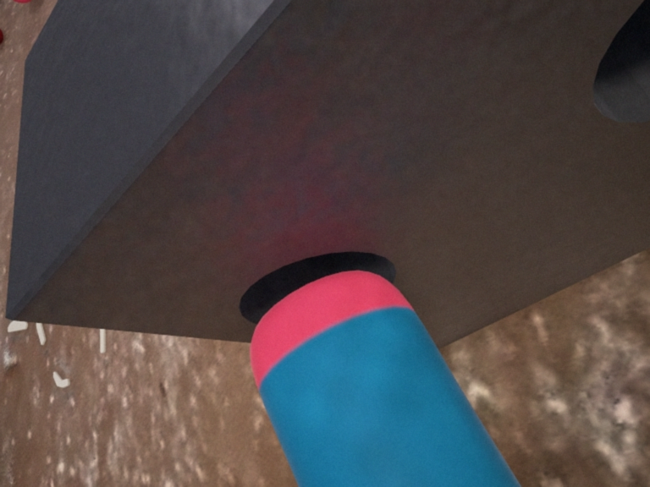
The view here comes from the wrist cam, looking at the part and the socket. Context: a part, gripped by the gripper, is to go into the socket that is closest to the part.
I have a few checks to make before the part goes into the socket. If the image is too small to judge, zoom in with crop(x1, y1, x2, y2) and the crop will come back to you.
crop(100, 137, 450, 487)
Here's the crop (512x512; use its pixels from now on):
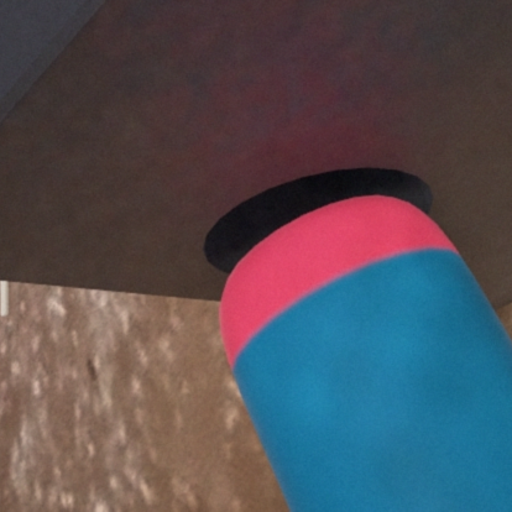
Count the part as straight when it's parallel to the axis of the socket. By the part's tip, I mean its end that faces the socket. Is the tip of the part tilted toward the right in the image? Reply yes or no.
no
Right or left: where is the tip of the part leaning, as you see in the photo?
left
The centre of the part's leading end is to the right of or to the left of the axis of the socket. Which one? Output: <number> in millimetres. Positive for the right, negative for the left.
-1.3
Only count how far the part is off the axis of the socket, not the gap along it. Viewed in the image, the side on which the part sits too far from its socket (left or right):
Left
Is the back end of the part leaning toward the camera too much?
Yes
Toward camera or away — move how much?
3.4 mm away from the camera.
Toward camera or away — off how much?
3.4 mm toward the camera.
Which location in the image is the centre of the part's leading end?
[316, 252]
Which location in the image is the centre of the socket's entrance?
[320, 229]
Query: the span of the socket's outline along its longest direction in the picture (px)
236 px
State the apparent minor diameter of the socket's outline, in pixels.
97 px
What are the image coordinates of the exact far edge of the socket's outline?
[330, 270]
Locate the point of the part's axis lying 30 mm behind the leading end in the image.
[428, 473]
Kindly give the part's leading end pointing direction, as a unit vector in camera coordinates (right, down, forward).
[-0.42, -0.76, 0.49]
